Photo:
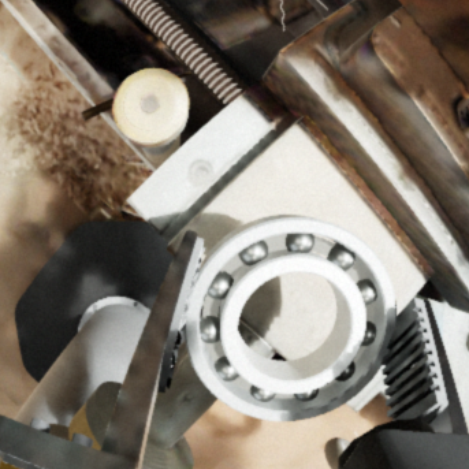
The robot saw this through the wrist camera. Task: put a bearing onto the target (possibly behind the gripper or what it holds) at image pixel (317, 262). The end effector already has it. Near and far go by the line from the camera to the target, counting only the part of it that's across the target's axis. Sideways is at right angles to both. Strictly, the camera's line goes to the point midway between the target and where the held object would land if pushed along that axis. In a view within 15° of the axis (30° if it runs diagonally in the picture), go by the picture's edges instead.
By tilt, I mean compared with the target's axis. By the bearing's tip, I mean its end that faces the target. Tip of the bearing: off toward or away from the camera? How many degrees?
Away, 3°
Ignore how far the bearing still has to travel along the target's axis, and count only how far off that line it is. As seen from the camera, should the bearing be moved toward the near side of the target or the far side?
far
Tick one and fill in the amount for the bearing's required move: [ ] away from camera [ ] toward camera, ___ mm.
Away from camera, 22.1 mm
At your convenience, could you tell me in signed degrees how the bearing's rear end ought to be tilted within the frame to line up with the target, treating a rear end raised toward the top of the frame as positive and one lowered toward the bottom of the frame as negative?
+5°
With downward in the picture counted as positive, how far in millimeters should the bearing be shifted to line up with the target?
-25.1 mm
